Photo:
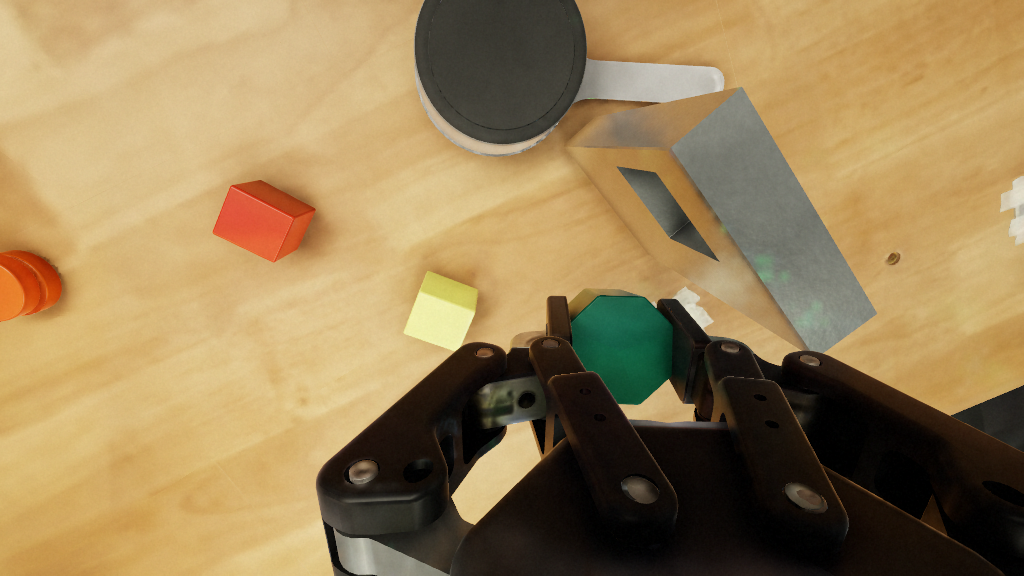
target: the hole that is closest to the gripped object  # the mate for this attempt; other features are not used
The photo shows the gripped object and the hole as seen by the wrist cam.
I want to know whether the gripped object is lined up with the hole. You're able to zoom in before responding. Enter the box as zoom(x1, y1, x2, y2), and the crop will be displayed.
zoom(550, 50, 980, 480)
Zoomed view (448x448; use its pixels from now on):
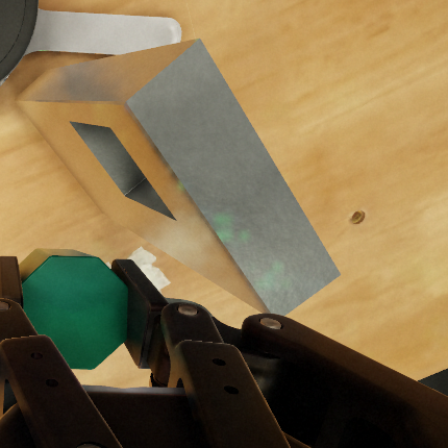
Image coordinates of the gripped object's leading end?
x=100, y=267
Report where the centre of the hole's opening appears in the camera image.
x=118, y=167
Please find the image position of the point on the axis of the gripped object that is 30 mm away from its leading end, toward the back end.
x=40, y=324
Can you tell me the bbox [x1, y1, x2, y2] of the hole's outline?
[68, 120, 177, 221]
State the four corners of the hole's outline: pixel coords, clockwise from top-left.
x=68, y=120, x=110, y=127, x=177, y=221, x=124, y=196
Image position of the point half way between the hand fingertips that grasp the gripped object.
x=61, y=280
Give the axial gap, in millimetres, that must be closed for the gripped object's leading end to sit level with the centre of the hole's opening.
29 mm
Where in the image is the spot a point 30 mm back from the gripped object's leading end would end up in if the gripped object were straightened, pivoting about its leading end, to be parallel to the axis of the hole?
x=36, y=319
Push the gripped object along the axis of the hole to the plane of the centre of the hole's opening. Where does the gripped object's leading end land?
x=166, y=215
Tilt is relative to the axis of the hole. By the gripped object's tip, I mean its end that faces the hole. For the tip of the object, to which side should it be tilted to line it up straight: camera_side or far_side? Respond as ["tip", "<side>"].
["tip", "camera_side"]
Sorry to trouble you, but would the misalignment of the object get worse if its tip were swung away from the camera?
Yes
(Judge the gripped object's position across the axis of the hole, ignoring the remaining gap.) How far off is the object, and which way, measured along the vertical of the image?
24 mm toward the bottom
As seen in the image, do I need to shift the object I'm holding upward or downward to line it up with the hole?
upward
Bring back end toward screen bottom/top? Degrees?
Toward screen top, 4.2°
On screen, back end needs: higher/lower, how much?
Higher, 4.2°
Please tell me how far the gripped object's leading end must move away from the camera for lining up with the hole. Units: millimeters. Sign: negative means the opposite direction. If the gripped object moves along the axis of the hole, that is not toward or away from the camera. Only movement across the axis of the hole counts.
+4
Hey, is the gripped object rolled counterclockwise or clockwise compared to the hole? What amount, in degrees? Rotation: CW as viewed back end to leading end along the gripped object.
counterclockwise, 15.7 degrees
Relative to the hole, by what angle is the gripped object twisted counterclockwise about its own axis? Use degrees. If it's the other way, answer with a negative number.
+15.7
